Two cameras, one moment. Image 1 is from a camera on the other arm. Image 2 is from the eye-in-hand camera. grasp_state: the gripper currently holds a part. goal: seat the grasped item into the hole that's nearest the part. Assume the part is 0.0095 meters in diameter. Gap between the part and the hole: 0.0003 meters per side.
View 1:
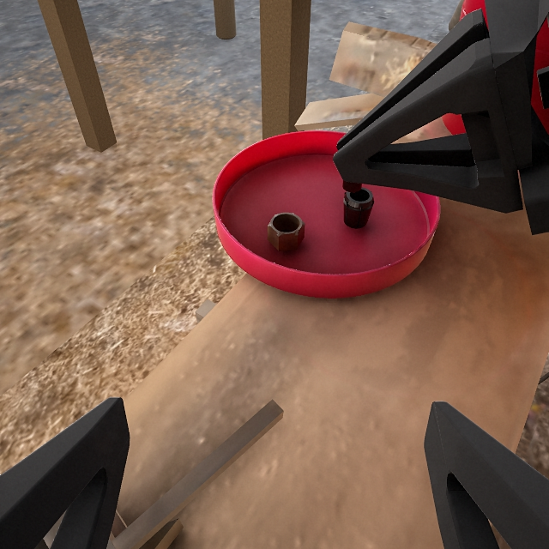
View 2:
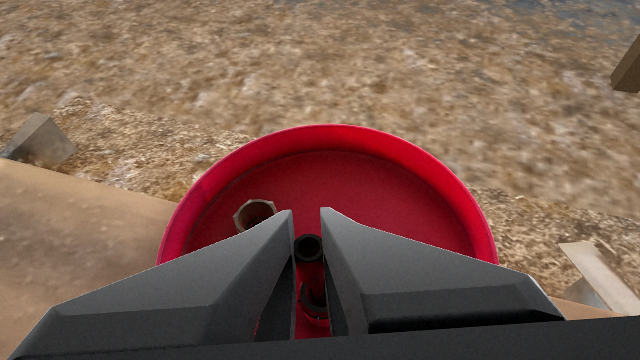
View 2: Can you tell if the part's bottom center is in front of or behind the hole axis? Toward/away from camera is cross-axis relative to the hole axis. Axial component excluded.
Behind
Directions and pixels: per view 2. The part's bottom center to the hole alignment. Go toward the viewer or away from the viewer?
Toward
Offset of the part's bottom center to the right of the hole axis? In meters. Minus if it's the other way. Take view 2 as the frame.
-0.002
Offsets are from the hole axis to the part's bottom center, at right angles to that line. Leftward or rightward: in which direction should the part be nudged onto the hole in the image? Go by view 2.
Rightward
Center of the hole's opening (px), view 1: (359, 195)
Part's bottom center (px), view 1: (352, 187)
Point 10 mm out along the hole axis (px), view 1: (362, 179)
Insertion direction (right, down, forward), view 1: [0.00, 0.67, 0.75]
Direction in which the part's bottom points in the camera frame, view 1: [0.06, 0.68, 0.73]
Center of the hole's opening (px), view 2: (321, 291)
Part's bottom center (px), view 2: (311, 271)
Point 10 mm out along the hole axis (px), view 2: (320, 279)
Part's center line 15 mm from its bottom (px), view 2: (308, 247)
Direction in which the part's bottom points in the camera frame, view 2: [0.04, 0.64, 0.77]
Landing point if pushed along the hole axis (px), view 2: (312, 278)
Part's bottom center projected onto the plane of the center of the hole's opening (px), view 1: (350, 196)
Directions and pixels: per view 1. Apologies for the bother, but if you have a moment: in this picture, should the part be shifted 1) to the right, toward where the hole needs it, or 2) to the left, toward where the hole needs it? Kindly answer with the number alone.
1
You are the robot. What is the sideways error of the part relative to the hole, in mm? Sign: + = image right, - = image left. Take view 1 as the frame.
-4 mm
